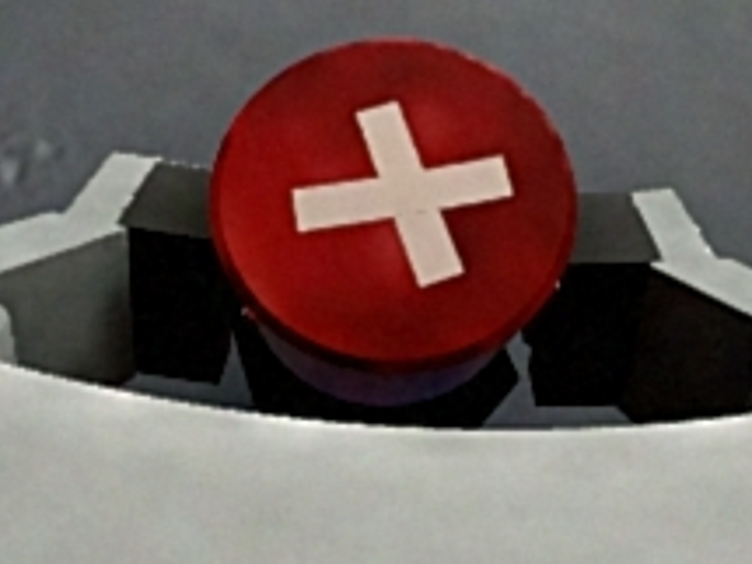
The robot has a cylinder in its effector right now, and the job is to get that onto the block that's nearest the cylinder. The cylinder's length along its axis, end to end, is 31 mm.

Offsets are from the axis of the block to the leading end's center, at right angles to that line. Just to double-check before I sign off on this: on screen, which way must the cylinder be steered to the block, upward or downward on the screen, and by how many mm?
Downward, 9 mm
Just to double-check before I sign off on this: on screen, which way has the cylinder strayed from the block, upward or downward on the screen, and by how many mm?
Upward, 9 mm
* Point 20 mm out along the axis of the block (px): (378, 317)
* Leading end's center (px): (384, 277)
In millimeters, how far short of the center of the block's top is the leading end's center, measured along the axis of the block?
Hard to tell from nearly end-on: about 0 to 10 mm. A side view would help.
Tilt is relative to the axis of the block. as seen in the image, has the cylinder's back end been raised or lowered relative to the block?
it's been lowered.
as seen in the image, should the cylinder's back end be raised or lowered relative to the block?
it should be raised.
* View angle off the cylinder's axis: 14°
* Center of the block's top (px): (374, 356)
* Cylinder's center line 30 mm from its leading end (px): (394, 194)
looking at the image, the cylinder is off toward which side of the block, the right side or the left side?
the right side
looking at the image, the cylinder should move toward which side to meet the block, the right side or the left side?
the left side
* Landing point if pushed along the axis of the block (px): (384, 282)
